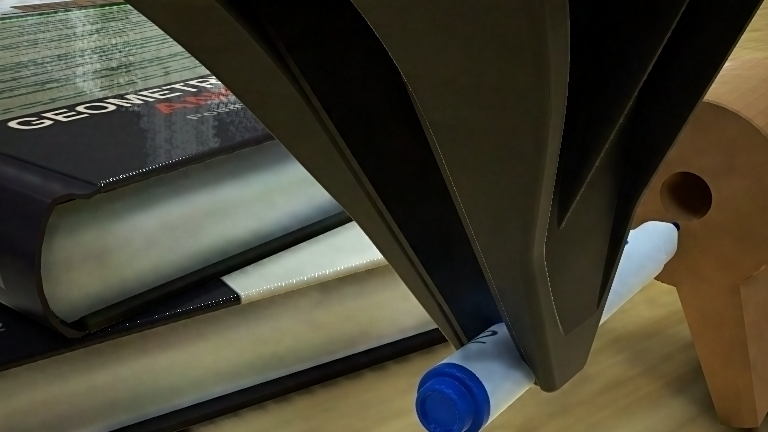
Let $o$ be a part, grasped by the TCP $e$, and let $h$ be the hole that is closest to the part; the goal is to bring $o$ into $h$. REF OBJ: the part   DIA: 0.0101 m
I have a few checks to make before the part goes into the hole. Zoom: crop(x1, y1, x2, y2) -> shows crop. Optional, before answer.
crop(590, 140, 740, 290)
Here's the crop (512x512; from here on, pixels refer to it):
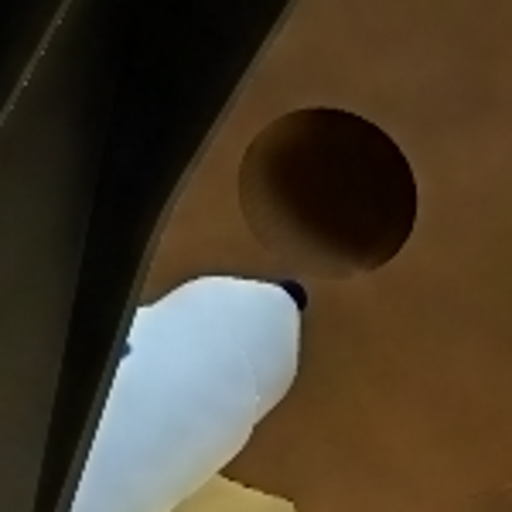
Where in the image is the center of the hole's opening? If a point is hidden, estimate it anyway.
(325, 194)
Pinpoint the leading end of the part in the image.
(292, 294)
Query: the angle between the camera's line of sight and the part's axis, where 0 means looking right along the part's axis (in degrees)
23
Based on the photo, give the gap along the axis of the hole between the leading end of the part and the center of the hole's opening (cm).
0.93
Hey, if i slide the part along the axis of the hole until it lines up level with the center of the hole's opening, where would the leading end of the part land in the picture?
(340, 251)
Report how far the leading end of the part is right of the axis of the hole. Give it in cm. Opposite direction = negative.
0.14
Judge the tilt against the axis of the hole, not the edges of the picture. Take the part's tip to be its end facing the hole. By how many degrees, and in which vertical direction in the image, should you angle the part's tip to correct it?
4° up
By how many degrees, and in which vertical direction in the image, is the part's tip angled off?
4° down
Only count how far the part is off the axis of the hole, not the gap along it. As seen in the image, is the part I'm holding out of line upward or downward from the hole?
downward
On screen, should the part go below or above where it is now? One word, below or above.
above
